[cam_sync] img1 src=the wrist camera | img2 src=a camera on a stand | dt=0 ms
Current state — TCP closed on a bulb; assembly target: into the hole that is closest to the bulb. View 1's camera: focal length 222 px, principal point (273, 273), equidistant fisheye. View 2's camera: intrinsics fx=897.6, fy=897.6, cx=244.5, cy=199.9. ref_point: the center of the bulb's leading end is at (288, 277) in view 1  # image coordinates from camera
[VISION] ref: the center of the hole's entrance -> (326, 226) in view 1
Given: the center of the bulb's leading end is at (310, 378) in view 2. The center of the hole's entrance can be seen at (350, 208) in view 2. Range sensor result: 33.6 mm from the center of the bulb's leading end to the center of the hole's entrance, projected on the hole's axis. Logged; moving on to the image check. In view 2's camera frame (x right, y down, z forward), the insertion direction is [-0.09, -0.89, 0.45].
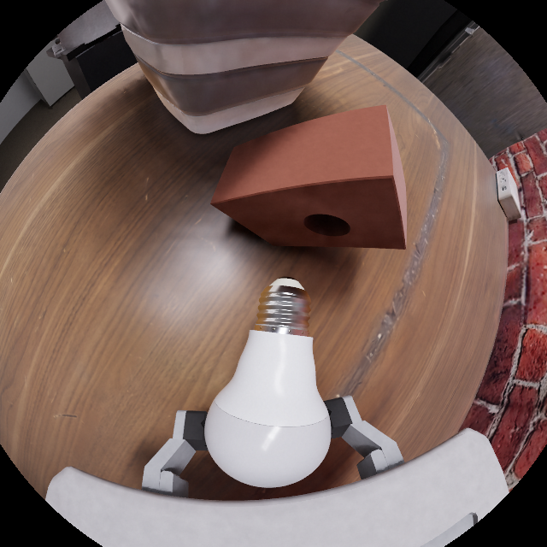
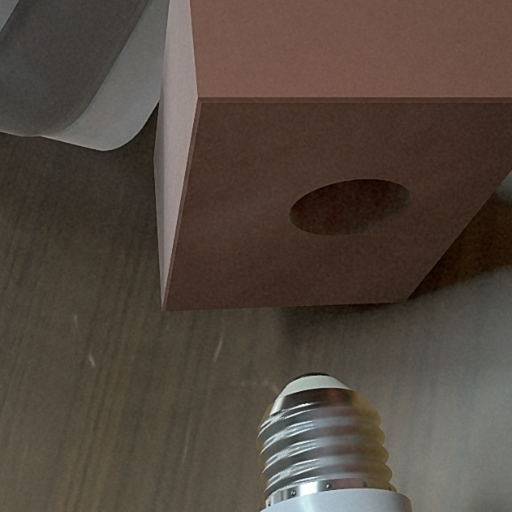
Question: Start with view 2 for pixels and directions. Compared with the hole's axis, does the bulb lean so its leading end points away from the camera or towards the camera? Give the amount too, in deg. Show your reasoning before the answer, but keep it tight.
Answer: Leading end at (310, 378)
20 mm back along its center line: (325, 474)
If it were straight, that would be at (324, 478)
The difference has a component of 2.6 px towards the camera
At about 0.92 px/mm, that's 2.6 / 0.92 = 2.8 mm
Its back end leans asin(2.8 / 20) = 8° that way, so its leading end points away from the camera
Answer: 8° away
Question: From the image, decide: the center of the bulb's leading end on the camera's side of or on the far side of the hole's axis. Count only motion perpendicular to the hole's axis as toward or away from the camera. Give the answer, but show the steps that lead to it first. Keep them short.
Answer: View 2: leading end at (310, 378), hole at (350, 208)
View 1: leading end at (288, 277), hole at (326, 226)
Let g be the gap along the axis, d the offset away from view 2's camera, and s the offset to the right in view 2
s ≈ -13.4 mm
In view 2 it looks 33.0 mm out along the axis: 0.9 g + 0.43 d + 0.02 s = 33.0
In view 1 it looks -14.0 mm across the axis (right is positive): -0.74 d + 0.68 s = -14.0
Solving: g = 33.8 mm, d = 6.6 mm
Answer: far side
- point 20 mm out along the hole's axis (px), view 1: (320, 260)
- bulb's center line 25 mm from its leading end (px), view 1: (281, 328)
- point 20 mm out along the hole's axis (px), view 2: (365, 296)
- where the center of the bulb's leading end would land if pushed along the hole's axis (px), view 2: (291, 230)
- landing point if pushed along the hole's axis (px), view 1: (301, 217)
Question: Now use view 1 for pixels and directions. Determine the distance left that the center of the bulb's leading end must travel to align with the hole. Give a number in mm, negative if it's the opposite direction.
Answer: -14.3
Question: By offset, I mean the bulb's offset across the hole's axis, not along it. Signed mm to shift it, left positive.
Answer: -14.3 mm
